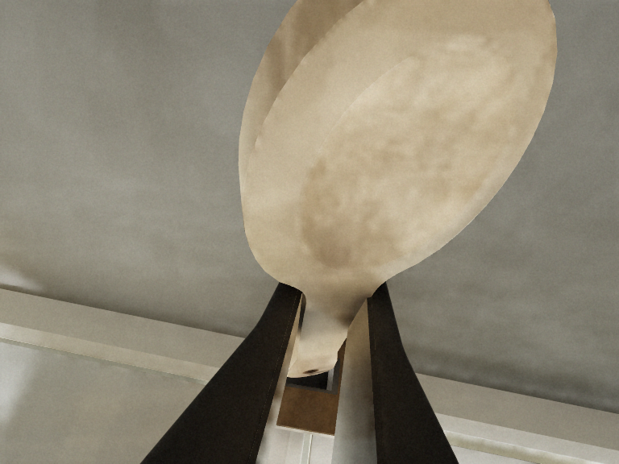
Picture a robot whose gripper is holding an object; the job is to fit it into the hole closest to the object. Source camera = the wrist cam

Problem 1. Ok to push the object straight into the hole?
No. Roll the object 19° clockwise, as seen from its tail end. Then push it straight in.
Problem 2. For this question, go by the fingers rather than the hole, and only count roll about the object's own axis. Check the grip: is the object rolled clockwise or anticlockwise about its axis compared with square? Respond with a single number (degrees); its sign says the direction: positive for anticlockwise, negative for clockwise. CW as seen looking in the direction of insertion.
20
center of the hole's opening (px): (306, 370)
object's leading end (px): (307, 366)
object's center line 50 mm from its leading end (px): (317, 336)
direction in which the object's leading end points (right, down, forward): [-0.07, 0.56, 0.83]
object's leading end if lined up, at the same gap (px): (307, 366)
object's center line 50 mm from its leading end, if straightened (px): (314, 336)
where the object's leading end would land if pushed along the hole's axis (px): (306, 371)
